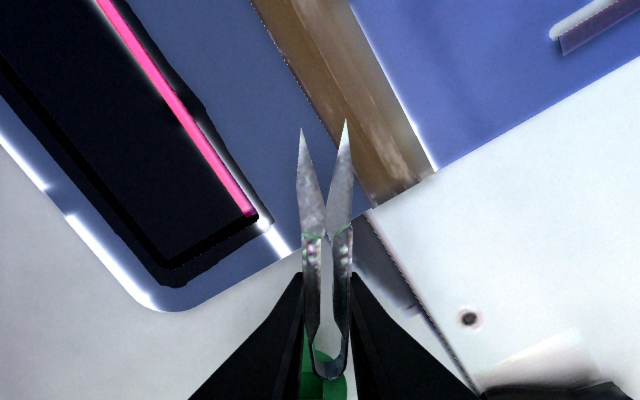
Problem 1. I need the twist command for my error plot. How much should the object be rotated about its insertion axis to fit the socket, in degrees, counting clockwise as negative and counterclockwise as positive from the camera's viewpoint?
-6°

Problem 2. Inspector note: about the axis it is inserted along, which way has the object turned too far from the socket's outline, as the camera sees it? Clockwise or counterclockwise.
counterclockwise

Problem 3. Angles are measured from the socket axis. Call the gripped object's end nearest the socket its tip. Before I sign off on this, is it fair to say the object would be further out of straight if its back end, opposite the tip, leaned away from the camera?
No

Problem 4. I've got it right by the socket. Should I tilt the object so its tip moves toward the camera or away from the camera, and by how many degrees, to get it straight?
Tip toward the camera, 5°

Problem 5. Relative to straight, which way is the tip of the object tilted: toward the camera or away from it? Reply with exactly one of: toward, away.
away

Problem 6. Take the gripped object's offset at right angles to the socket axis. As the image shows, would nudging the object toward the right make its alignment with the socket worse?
Yes

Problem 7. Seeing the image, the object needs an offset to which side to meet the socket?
The left

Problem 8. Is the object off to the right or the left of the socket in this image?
The right
